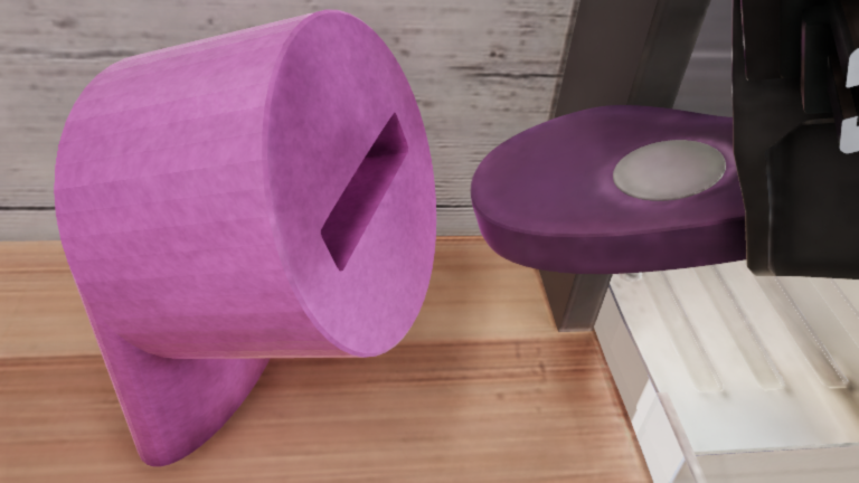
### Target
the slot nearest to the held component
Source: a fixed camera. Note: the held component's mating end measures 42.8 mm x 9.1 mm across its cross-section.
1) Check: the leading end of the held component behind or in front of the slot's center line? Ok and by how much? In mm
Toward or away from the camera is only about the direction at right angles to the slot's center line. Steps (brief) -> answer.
Leading end at [477, 191], slot at [370, 184]
Gap along the axis ≈ 22.2 mm
Pushed straight in, it lands at [378, 201]
Its miss has a component of 5.7 px away from the viewer
Scale that way ≈ 2.25 px/mm
Offset = 5.7 / 2.25 = 2.5 mm
Answer: Behind, 2.5 mm

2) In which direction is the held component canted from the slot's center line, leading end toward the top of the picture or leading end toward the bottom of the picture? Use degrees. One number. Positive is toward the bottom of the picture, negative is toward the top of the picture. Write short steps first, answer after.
Leading end at [477, 191]
30 mm back along its center line: [635, 177]
If it were straight, that would be at [635, 173]
The difference has a component of 3.8 px toward the bottom of the picture
At about 5.6 px/mm, that's 3.8 / 5.6 = 0.7 mm
Its rear end leans asin(0.7 / 30) = 1° that way, so its leading end points toward the top of the picture
Answer: -1

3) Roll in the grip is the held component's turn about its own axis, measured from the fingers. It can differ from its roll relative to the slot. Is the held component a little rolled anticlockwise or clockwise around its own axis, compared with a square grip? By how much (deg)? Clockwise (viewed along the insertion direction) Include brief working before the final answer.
Across its leading end, its midline runs from [472, 172] to [483, 208]
Square in the fingers, that would run from [472, 172] to [483, 209]
So it's rolled about 0°
Answer: 0°

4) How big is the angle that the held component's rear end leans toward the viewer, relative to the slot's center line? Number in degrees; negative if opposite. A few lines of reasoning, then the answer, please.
If it were straight, the held component would be seen about 71° from end-on
It's seen about 70° from end-on
Its rear end leans 71 - 70 = 1° toward the viewer, so its leading end points away from the viewer
Answer: 1

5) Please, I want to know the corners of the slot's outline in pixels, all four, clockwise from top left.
[394, 109], [409, 149], [340, 274], [318, 230]

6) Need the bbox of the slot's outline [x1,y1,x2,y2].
[318, 109, 409, 274]
